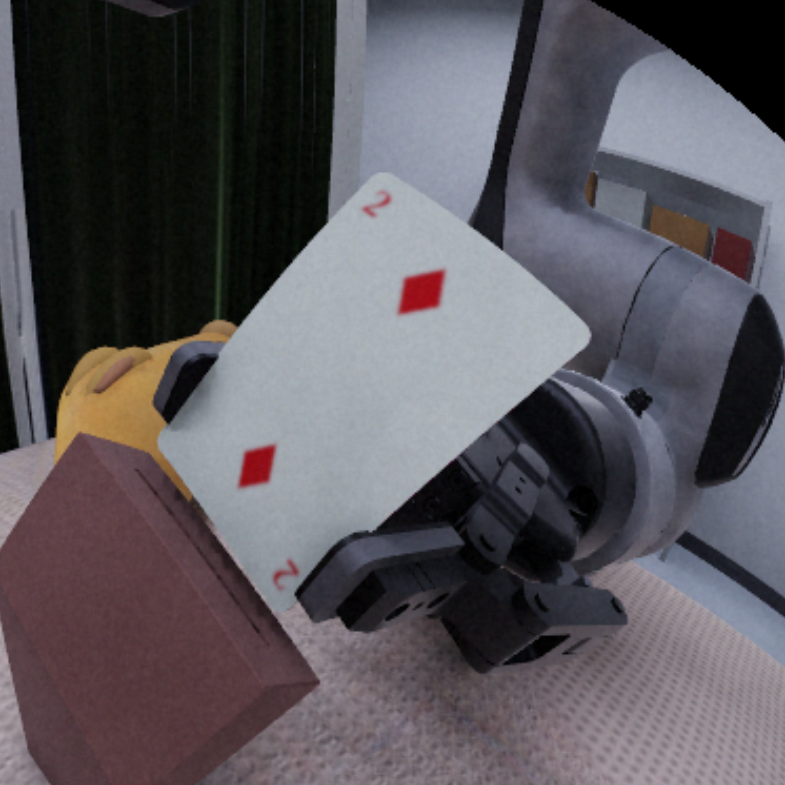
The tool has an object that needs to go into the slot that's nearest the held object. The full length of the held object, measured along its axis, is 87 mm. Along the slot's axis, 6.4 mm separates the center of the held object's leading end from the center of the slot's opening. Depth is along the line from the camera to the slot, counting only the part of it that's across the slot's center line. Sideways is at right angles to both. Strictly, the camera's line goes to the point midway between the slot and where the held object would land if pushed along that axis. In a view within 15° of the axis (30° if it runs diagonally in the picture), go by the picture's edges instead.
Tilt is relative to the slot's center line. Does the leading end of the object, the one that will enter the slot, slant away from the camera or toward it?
away

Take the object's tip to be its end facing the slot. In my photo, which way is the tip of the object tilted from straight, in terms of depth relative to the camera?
Away from the camera

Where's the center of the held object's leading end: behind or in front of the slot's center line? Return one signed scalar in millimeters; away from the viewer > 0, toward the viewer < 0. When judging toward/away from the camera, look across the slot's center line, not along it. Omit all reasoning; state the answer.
2.9
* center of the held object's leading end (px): (212, 521)
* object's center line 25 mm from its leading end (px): (280, 443)
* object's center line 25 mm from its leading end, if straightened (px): (285, 443)
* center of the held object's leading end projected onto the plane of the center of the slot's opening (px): (194, 539)
